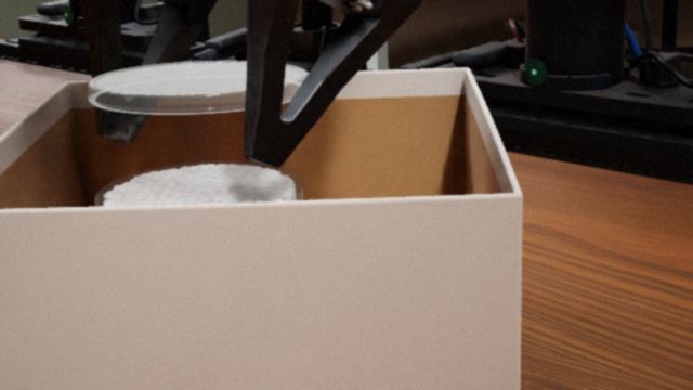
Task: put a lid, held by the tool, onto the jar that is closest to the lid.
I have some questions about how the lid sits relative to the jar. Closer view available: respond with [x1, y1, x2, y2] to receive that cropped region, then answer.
[60, 0, 420, 360]
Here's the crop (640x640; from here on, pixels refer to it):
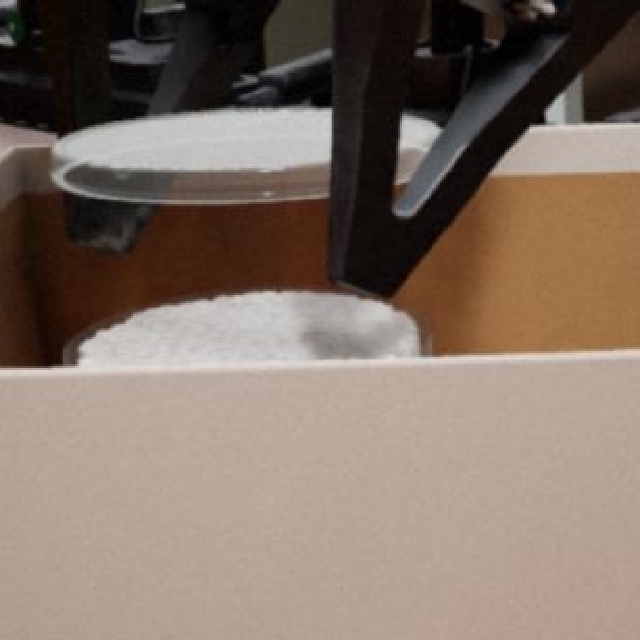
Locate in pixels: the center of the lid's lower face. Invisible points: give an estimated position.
[250, 166]
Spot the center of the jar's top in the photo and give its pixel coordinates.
[248, 338]
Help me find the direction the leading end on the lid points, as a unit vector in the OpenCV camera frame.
[0.02, 0.97, 0.26]
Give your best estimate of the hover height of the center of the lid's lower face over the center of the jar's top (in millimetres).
33.6 mm
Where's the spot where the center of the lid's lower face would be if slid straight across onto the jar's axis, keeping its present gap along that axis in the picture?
[235, 179]
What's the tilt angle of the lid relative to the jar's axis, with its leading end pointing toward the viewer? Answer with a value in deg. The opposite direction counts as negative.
3
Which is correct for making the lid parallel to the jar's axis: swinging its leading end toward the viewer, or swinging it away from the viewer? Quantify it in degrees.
Away, 3 degrees
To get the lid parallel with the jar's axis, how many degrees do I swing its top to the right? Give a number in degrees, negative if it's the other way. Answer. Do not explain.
-1
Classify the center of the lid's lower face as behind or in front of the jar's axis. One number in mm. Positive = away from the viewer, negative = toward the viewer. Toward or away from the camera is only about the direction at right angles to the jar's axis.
10.5
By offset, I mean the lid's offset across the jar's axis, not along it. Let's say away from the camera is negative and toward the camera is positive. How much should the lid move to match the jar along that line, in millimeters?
+10.5 mm
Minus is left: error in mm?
3.3 mm
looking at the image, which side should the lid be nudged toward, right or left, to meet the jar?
left
